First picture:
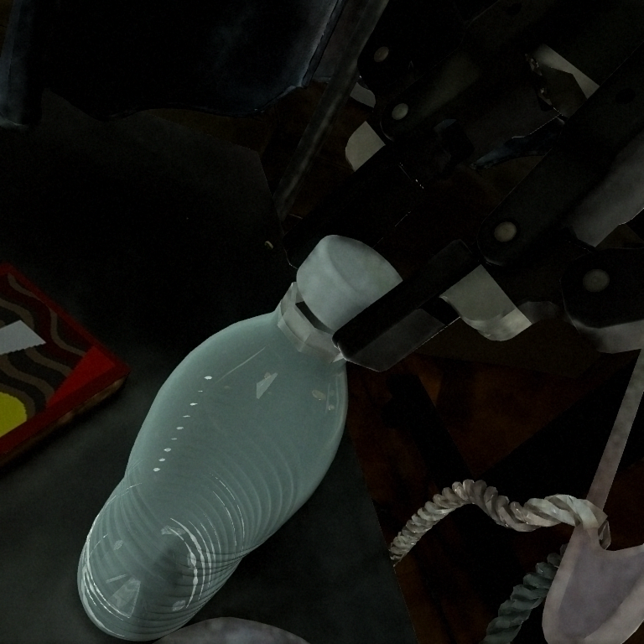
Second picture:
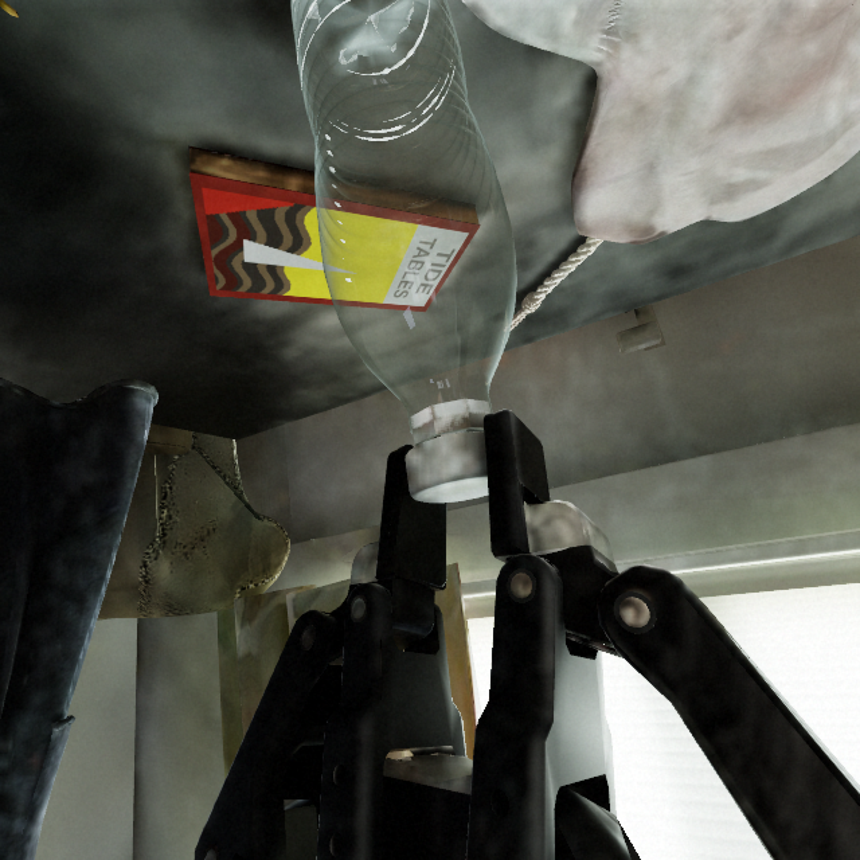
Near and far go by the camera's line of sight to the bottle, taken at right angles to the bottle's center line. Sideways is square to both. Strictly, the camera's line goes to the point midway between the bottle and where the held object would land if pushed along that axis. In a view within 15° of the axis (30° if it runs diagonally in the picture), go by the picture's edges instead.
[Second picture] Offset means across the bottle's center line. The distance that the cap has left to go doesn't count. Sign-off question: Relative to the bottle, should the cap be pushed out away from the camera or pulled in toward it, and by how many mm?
Out away from the camera, 2.0 mm
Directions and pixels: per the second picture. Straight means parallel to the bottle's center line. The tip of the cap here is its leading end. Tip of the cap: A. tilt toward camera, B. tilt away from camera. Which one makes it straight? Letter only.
A
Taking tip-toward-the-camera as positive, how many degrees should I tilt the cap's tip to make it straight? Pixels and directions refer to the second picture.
6 degrees
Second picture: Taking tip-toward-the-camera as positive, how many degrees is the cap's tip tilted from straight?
-6 degrees
